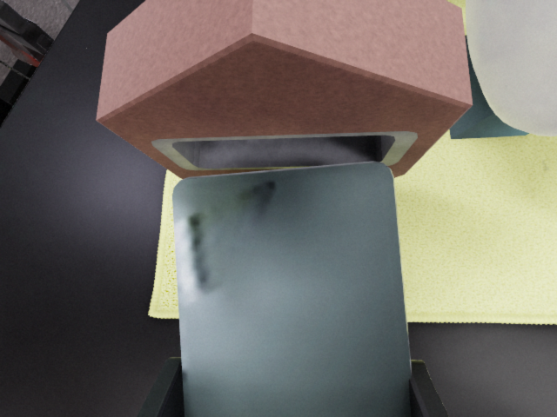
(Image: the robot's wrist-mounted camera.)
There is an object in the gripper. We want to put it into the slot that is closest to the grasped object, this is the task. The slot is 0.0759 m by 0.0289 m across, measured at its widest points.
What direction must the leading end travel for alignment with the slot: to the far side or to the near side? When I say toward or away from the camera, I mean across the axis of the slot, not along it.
far side
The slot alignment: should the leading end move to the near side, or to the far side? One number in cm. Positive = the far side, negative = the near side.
0.35
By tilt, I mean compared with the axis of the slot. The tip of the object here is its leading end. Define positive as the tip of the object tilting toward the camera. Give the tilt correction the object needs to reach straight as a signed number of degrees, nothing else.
-8
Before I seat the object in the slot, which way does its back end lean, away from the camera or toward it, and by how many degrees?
Away from the camera, by 8 degrees.
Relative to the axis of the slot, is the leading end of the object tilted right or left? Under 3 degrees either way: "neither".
left
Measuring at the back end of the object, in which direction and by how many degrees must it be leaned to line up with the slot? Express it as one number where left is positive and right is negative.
+5°
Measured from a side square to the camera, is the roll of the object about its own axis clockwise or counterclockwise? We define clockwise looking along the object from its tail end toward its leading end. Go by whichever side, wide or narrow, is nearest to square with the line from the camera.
counterclockwise
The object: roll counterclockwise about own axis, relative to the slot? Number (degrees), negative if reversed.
-1
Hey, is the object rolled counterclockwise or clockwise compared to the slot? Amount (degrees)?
1 degree clockwise
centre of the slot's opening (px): (282, 154)
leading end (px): (280, 173)
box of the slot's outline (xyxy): [166, 134, 399, 168]
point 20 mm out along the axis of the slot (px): (281, 207)
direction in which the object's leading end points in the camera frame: [-0.07, -1.00, 0.05]
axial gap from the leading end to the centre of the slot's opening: 0.84 cm
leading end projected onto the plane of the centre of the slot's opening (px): (281, 150)
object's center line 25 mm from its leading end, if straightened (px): (280, 244)
